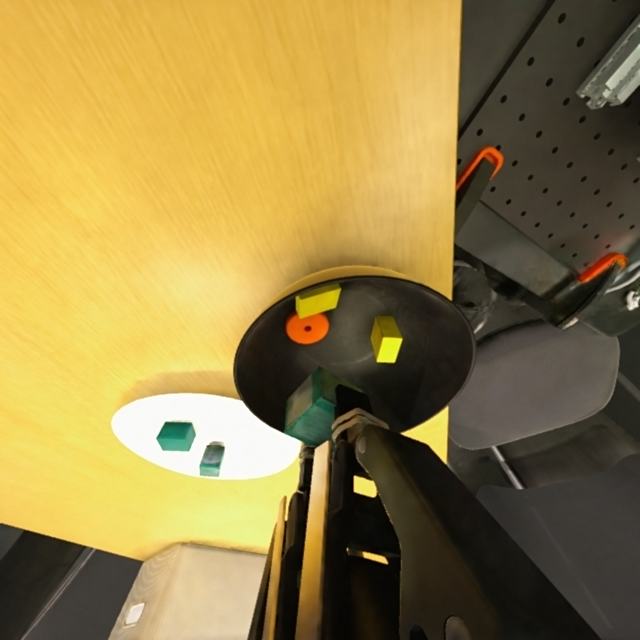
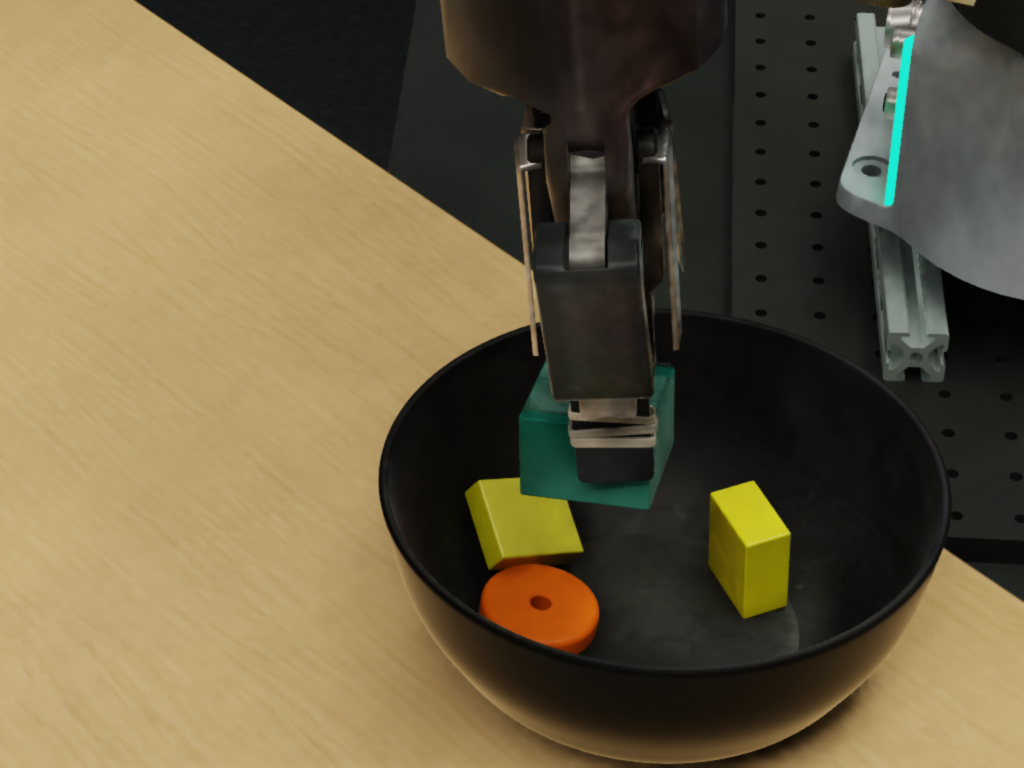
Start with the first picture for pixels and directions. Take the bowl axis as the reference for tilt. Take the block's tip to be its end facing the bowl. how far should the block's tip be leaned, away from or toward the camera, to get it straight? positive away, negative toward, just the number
-6.6°
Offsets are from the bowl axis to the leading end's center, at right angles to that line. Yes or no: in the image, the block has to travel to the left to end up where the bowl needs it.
No
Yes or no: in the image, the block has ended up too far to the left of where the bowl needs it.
Yes
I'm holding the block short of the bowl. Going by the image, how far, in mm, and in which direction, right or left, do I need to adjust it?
21.7 mm, right
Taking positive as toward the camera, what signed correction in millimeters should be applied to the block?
-3.8 mm
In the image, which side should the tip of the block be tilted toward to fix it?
Right
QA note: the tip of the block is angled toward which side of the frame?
Left
